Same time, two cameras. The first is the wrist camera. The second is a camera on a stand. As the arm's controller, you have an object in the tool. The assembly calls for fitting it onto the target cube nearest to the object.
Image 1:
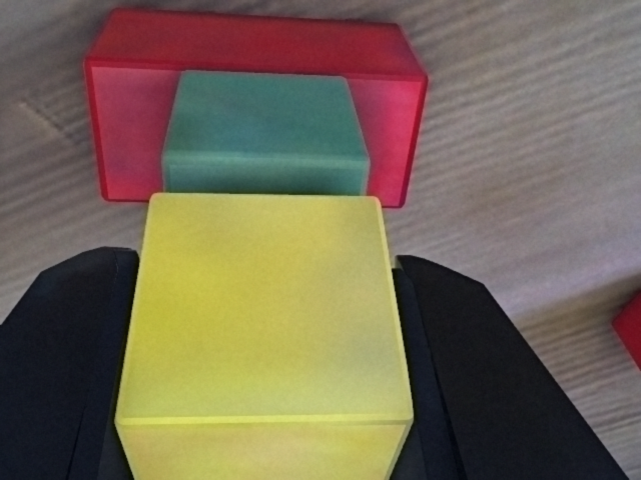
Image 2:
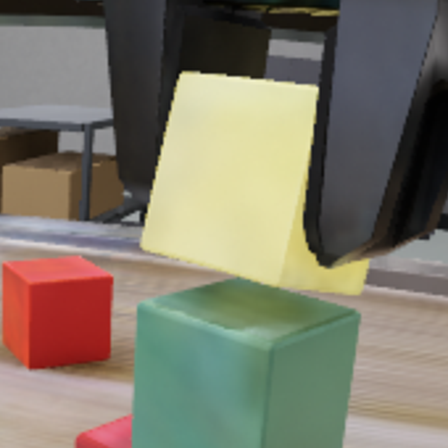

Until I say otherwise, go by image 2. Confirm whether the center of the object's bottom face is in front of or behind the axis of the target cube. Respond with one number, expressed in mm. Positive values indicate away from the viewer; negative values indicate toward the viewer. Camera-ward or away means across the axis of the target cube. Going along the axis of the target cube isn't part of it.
-0.6
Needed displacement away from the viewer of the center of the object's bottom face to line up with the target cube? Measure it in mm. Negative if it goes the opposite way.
0.6
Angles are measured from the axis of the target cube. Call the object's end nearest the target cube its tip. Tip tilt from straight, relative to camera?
10.1° toward the camera.
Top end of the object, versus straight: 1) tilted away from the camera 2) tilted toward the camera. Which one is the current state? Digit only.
1
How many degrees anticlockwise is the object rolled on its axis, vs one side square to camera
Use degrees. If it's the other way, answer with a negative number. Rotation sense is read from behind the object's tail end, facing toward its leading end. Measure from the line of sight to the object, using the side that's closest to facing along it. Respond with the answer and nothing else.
-33.5
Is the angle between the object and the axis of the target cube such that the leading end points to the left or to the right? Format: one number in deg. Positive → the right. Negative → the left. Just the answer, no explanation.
-7.5
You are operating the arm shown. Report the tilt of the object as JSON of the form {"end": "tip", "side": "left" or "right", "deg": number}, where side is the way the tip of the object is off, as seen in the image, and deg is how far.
{"end": "tip", "side": "left", "deg": 7.5}
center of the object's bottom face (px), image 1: (265, 263)
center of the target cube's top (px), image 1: (265, 242)
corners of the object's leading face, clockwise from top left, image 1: (149, 189), (380, 193), (353, 320), (171, 321)
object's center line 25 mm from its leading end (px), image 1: (265, 431)
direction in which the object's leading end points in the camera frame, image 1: [-0.06, -0.76, 0.65]
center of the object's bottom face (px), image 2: (253, 272)
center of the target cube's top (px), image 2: (252, 304)
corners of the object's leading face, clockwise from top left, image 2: (137, 248), (234, 261), (362, 296), (278, 287)
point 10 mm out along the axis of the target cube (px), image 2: (257, 248)
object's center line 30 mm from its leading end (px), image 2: (292, 103)
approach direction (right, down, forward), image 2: [-0.10, 0.94, 0.31]
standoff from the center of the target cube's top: 5.9 mm
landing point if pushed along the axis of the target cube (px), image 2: (250, 305)
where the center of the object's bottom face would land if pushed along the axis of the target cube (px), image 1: (264, 239)
